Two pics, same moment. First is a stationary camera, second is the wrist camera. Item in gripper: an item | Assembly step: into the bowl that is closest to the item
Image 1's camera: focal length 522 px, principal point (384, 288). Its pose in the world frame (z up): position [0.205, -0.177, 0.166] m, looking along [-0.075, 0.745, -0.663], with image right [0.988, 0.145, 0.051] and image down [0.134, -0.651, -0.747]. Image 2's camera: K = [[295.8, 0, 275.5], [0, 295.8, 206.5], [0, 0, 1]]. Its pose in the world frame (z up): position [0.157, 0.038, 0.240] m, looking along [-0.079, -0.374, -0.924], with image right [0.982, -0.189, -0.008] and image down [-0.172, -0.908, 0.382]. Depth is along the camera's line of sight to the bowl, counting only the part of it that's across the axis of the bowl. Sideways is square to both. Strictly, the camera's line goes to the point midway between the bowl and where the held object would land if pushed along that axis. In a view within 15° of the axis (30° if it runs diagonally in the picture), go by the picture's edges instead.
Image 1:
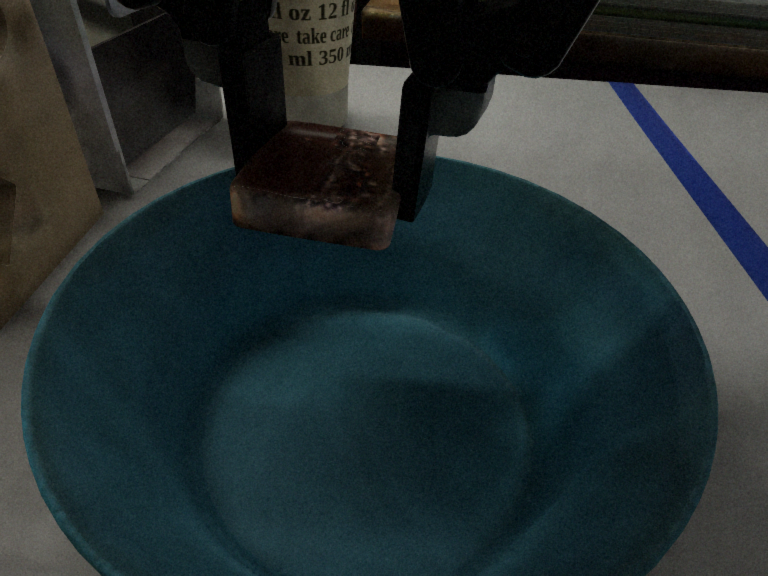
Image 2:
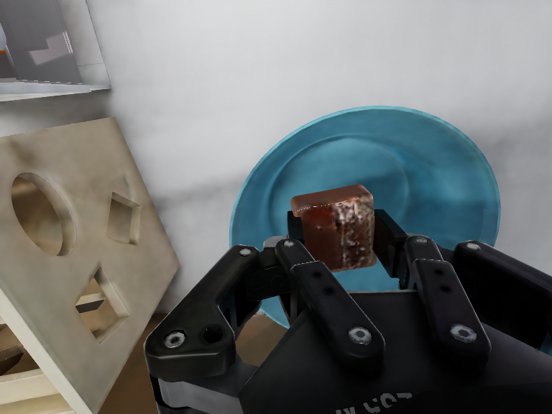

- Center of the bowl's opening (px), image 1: (378, 296)
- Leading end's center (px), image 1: (327, 201)
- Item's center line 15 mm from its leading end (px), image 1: (328, 155)
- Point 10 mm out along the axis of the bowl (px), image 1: (380, 269)
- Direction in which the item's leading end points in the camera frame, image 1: [-0.08, 0.79, 0.61]
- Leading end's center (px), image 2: (329, 225)
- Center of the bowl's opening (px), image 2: (361, 244)
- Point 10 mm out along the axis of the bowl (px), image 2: (365, 252)
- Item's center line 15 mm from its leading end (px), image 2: (334, 235)
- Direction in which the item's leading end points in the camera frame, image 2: [0.01, -0.32, 0.95]
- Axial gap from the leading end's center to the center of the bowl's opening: 13.3 mm
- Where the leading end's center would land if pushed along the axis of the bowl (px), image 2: (326, 216)
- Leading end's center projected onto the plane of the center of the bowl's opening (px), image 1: (328, 237)
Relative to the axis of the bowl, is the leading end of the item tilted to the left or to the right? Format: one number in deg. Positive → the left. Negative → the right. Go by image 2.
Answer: 2
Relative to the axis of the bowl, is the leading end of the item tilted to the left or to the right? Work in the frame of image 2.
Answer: Left
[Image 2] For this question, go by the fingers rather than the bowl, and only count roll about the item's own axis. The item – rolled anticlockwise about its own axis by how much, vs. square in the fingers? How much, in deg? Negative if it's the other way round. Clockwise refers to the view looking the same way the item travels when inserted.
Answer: 9
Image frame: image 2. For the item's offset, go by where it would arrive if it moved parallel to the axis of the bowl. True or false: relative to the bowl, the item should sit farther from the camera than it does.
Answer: True
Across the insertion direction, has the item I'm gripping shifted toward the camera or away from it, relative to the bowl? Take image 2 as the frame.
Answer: It has shifted toward the camera.
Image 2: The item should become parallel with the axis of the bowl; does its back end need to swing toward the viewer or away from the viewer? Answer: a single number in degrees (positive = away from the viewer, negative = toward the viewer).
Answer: 3
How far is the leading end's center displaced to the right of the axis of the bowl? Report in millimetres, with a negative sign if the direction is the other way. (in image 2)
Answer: -13.0
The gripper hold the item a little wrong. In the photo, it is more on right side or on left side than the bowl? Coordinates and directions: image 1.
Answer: Left side
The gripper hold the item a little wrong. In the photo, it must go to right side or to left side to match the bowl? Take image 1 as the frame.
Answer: Right side
